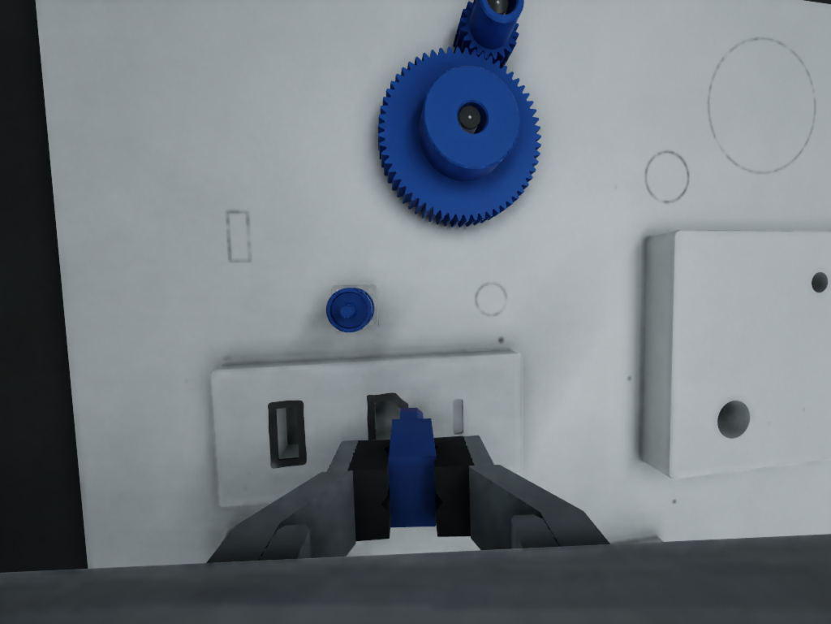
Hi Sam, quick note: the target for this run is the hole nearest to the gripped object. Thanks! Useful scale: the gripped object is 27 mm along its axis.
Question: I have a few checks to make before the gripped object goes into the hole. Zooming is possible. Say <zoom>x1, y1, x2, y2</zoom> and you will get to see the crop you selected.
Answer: <zoom>320, 350, 470, 500</zoom>
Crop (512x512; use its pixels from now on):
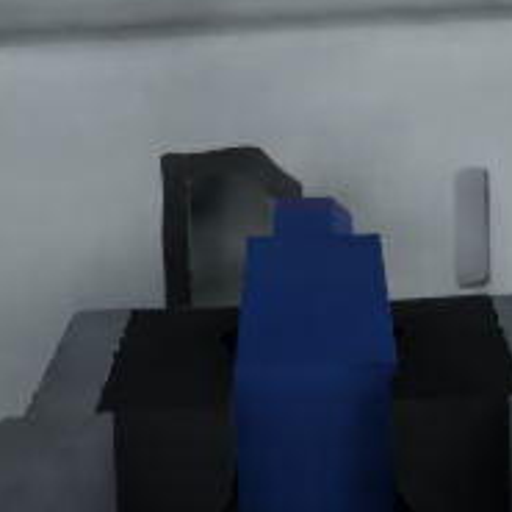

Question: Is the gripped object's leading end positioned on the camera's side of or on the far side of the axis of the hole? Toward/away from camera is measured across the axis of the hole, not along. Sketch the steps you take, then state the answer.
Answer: Leading end at (313, 271), hole at (233, 254)
Gap along the axis ≈ 9.0 mm
Pushed straight in, it lands at (304, 233)
Its miss has a component of 6.4 px towards the camera
Scale that way ≈ 8.66 px/mm
Offset = 6.4 / 8.66 = 0.7 mm
Final answer: camera's side

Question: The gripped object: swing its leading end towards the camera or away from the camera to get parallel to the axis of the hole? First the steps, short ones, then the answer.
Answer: If it were straight, the gripped object would be seen about 27° from end-on
It's seen about 34° from end-on
Its tail end leans 34 - 27 = 7° away from the camera, so its leading end points towards the camera
Final answer: away

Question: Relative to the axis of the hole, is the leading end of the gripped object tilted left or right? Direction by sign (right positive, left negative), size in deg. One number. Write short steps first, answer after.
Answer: Leading end at (313, 271)
20 mm back along its center line: (316, 419)
If it were straight, that would be at (341, 386)
The difference has a component of 30.0 px left
At about 12.17 px/mm, that's 30.0 / 12.17 = 2.5 mm
Its tail end leans asin(2.5 / 20) = 7° that way, so its leading end points right
Final answer: 7

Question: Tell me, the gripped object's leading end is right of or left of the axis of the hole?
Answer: right

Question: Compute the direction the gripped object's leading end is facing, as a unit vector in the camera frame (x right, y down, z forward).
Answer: [-0.02, -0.19, 0.98]

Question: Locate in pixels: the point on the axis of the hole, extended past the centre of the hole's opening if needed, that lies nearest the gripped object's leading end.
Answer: (236, 294)
